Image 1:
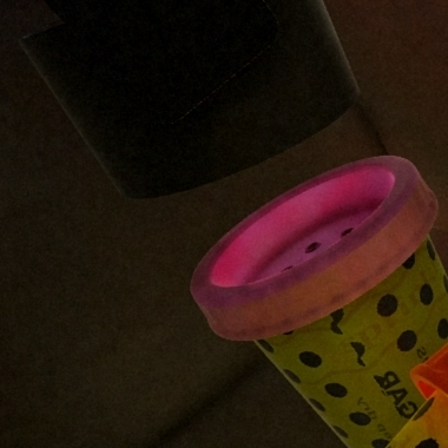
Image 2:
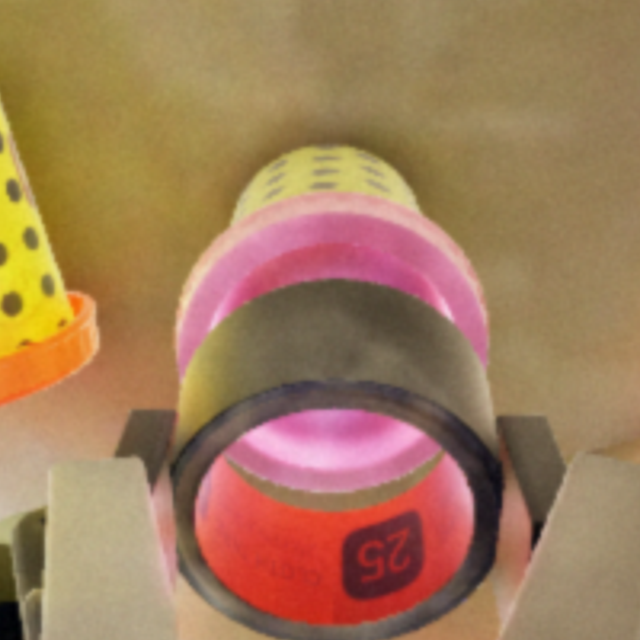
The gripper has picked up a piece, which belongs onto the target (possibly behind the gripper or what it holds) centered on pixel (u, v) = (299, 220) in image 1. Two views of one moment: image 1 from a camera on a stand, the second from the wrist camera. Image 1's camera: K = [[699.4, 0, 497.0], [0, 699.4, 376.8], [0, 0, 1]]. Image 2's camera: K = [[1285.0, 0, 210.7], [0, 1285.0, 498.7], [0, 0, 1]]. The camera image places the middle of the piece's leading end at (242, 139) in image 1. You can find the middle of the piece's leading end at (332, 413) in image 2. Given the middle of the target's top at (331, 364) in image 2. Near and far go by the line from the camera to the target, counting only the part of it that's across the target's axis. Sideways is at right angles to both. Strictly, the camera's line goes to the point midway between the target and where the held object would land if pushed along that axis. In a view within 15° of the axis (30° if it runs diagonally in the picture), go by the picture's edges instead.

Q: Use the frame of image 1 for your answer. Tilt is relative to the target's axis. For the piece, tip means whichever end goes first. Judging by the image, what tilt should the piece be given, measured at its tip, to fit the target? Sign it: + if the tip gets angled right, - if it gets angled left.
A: 5.4°
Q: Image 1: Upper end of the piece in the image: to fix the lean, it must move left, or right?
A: left
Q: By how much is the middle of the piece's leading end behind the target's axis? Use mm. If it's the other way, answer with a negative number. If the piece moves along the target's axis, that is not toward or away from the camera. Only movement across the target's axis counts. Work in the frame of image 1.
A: -0.1
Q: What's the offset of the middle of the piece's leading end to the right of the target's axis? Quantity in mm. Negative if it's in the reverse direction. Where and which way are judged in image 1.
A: -0.8
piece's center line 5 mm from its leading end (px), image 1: (228, 112)
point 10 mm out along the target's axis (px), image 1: (270, 175)
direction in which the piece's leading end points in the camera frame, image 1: [0.29, 0.76, 0.58]
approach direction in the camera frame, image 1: [0.38, 0.72, 0.58]
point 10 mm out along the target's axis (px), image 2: (332, 394)
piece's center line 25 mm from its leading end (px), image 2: (332, 519)
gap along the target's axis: 17.7 mm
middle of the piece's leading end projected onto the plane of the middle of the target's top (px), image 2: (330, 360)
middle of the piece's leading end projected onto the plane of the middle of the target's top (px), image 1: (296, 222)
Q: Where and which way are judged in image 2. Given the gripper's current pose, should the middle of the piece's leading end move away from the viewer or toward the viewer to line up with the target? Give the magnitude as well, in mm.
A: away, 0.8 mm
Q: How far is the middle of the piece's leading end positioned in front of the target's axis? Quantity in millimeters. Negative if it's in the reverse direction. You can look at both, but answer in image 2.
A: 0.8
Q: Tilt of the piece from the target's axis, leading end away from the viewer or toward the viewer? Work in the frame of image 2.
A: toward
